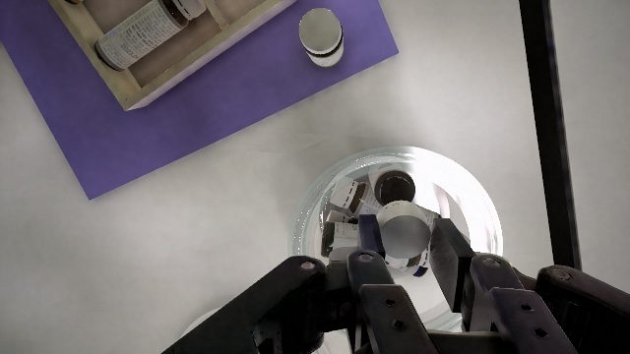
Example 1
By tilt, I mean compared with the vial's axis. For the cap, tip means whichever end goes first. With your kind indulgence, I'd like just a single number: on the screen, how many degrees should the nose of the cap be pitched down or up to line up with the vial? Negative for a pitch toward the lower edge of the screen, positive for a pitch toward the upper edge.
-12°
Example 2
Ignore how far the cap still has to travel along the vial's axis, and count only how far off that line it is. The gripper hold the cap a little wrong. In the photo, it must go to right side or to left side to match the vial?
Right side
